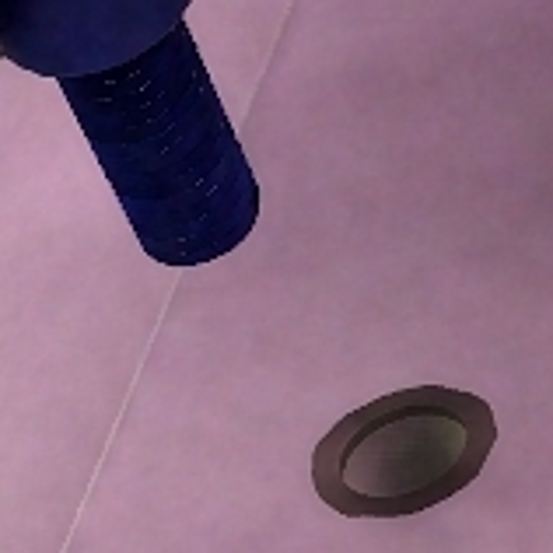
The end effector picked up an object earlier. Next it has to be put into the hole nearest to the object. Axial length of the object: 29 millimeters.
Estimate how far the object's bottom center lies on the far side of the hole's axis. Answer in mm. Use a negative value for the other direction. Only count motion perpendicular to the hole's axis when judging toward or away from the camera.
4.0
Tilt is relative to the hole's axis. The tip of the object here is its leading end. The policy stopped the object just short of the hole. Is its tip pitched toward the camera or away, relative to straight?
Its tip is pitched away from the camera.
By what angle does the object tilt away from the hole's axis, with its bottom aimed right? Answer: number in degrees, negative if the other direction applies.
0
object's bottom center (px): (200, 220)
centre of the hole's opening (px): (402, 450)
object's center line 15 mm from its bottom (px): (128, 55)
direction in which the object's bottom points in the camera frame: [0.33, 0.47, 0.82]
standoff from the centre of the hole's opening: 20.4 mm
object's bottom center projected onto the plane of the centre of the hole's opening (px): (304, 453)
